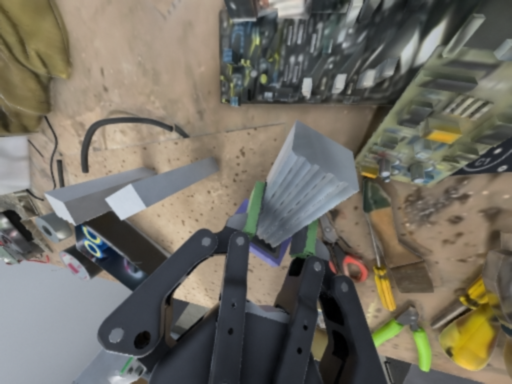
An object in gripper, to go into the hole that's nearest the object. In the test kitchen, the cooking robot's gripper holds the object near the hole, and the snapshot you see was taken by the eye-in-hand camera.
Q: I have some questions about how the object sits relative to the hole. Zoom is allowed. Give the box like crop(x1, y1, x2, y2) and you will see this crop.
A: crop(190, 100, 350, 260)
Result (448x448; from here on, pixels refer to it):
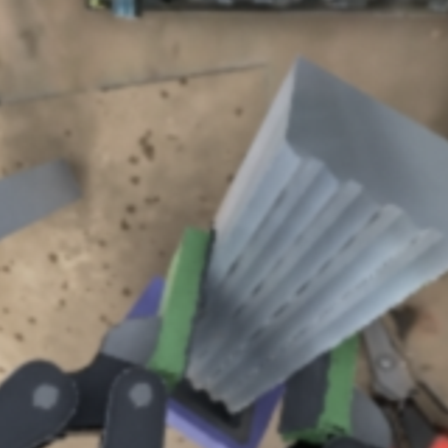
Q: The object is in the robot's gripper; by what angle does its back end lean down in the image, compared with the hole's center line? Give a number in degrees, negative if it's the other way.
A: -5
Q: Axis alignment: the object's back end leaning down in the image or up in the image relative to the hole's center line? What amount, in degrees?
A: Up, 5°
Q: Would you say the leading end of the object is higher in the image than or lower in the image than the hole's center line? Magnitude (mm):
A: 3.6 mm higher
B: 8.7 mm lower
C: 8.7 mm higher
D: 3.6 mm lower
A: A
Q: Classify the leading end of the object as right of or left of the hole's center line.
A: Left
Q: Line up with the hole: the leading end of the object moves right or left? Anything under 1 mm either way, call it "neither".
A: Right
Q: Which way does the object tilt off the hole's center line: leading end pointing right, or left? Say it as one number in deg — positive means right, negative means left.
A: -2
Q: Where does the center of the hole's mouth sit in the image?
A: (207, 367)
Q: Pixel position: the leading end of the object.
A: (203, 353)
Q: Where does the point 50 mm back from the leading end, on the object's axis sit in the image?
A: (251, 294)
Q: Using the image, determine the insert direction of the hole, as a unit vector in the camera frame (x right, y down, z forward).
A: [-0.22, 0.44, 0.87]
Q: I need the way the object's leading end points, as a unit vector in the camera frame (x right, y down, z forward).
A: [-0.25, 0.51, 0.82]
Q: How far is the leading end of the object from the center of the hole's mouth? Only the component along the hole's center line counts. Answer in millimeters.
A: Can't tell exactly at this size: roughly 0 to 12 mm. A closer look would help.
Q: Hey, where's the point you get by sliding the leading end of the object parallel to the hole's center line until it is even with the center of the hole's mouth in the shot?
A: (198, 357)
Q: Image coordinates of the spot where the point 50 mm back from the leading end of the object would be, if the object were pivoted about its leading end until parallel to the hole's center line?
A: (247, 307)
